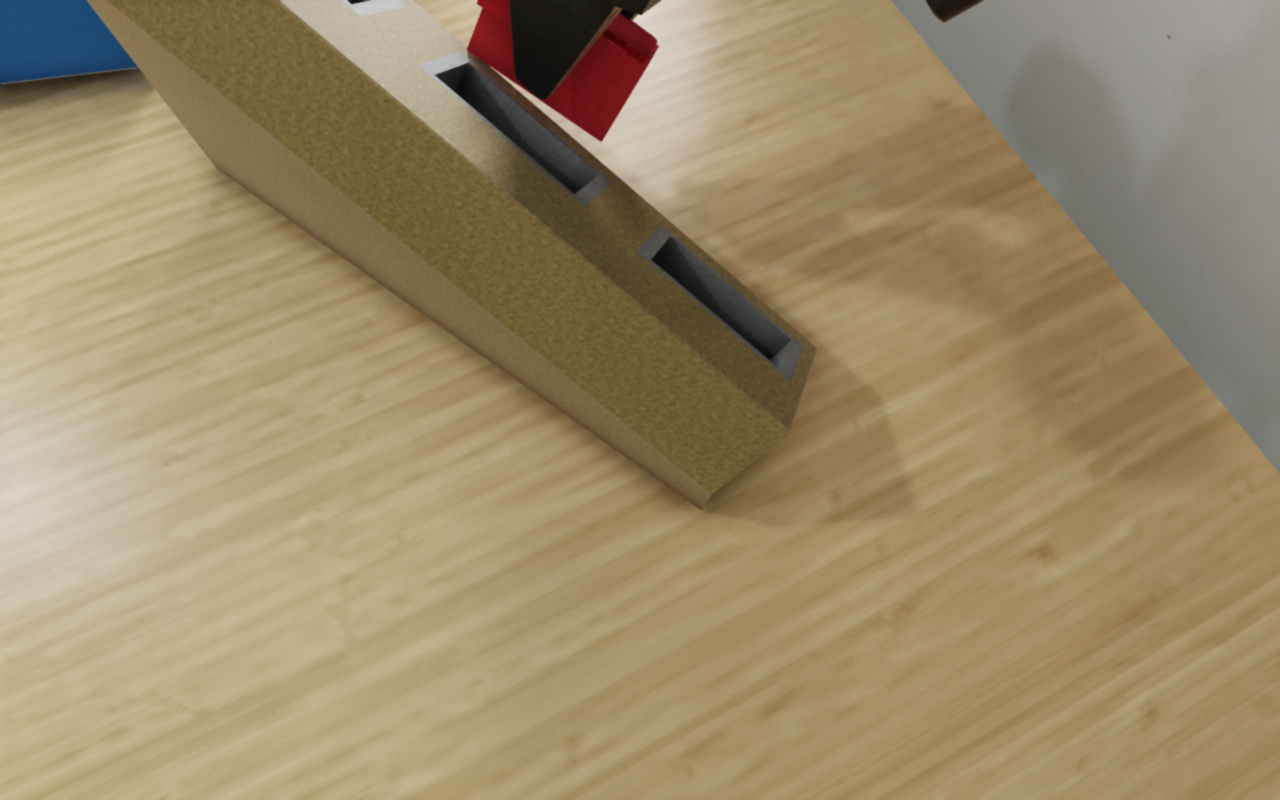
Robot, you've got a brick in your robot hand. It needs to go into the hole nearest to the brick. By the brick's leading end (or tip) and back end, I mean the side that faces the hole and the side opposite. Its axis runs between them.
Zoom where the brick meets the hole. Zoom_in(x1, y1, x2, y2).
zoom_in(330, 0, 700, 370)
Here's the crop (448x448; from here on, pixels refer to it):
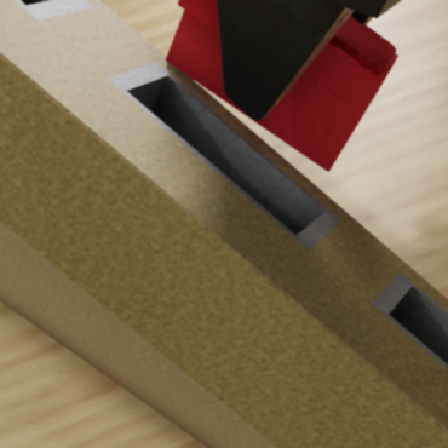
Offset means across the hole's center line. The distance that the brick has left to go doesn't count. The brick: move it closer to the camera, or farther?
Closer
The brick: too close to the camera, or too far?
Too far
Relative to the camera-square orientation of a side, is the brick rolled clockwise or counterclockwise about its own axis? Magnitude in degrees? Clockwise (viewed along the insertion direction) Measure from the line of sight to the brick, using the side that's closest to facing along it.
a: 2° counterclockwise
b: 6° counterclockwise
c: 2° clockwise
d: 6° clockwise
d
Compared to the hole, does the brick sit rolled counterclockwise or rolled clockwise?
counterclockwise
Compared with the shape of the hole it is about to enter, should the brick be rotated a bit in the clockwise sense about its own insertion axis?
Yes
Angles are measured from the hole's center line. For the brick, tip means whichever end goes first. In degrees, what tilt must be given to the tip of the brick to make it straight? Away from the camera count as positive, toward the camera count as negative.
-7°
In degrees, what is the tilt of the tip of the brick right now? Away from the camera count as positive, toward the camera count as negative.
+7°
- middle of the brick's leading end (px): (259, 104)
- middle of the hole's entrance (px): (230, 153)
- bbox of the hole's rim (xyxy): [126, 75, 325, 235]
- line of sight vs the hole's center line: 61°
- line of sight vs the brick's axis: 58°
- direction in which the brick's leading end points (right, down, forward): [-0.49, 0.48, 0.73]
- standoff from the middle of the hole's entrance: 2 mm
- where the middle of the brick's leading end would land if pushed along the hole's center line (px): (256, 109)
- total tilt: 7°
